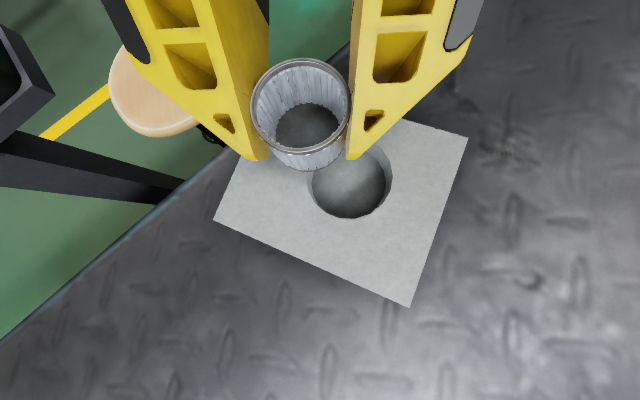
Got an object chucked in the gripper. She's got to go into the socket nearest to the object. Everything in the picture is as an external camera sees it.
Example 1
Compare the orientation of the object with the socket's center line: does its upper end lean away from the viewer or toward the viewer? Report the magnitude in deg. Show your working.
Lower end at [308, 136]
20 mm back along its center line: [301, 107]
If it were straight, that would be at [296, 108]
The difference has a component of 1.0 px toward the viewer
At about 2.82 px/mm, that's 1.0 / 2.82 = 0.4 mm
Its upper end leans asin(0.4 / 20) = 1° that way, so its lower end points away from the viewer
Final answer: 1 degree toward
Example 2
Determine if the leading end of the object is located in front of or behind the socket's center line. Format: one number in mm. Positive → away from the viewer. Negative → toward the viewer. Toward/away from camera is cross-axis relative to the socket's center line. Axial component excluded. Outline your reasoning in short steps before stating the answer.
Lower end at [308, 136], socket at [348, 176]
Gap along the axis ≈ 4.6 mm
Pushed straight in, it lands at [310, 140]
Its miss has a component of 43.8 px away from the viewer
Scale that way ≈ 2.19 px/mm
Offset = 43.8 / 2.19 = 20.0 mm
Final answer: 20.0
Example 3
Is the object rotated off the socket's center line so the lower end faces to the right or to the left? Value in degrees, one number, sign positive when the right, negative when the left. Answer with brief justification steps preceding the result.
Lower end at [308, 136]
20 mm back along its center line: [301, 107]
If it were straight, that would be at [296, 108]
The difference has a component of 4.1 px to the right
At about 3.08 px/mm, that's 4.1 / 3.08 = 1.3 mm
Its upper end leans asin(1.3 / 20) = 4° that way, so its lower end points to the left
Final answer: -4
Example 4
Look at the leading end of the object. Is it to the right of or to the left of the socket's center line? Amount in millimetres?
12.3 mm left
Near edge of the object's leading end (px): [316, 171]
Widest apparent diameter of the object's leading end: 74 px
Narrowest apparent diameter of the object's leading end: 70 px
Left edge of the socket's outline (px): [307, 186]
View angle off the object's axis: 26 degrees
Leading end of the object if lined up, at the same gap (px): [348, 173]
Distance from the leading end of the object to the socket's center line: 23.4 mm
